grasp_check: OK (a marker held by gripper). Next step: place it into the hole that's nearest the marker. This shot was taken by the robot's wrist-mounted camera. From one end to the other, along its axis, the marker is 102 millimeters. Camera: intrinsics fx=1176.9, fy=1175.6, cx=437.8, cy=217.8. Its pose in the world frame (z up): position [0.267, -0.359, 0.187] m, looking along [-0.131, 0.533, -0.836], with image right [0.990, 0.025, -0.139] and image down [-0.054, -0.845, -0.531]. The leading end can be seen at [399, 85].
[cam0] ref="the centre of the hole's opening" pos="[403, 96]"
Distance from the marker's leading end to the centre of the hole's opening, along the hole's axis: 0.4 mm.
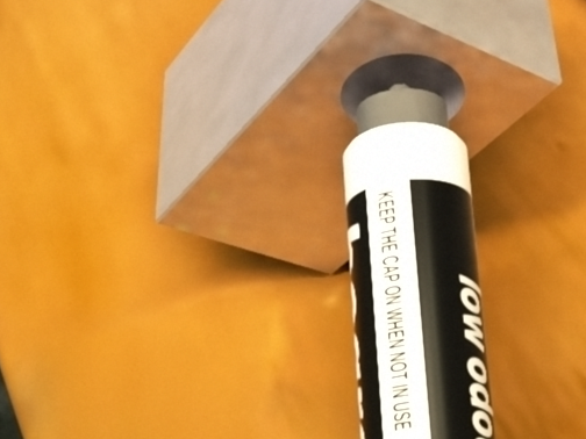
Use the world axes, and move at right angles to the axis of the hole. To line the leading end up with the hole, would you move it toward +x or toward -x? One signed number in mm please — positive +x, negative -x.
0.0

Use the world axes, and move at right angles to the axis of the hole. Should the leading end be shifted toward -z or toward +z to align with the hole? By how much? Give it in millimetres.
3.1 mm -z

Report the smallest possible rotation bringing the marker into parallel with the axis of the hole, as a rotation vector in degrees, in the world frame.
[-10, -1, 1]

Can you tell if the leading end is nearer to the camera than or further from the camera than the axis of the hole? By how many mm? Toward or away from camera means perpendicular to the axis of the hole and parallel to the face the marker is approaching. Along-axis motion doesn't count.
3.1 mm nearer

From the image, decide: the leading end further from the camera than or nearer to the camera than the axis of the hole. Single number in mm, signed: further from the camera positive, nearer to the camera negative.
-3.1

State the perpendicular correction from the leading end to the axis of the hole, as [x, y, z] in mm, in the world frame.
[0.0, 0.0, -3.1]

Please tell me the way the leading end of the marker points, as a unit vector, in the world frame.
[-0.08, 0.98, 0.18]

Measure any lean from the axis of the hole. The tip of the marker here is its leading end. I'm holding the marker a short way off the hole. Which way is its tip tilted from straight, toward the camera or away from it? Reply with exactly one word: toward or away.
toward

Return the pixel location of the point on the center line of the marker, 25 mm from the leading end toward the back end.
[412, 241]

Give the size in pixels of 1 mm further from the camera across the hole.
4.2

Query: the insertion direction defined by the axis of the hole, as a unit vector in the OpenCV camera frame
[-0.08, -0.84, 0.54]

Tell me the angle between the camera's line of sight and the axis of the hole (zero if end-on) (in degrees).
51

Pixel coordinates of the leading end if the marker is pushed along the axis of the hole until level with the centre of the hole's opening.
[399, 83]

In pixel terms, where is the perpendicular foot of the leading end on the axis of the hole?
[403, 98]

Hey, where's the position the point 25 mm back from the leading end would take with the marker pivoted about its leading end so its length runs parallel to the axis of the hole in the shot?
[410, 226]
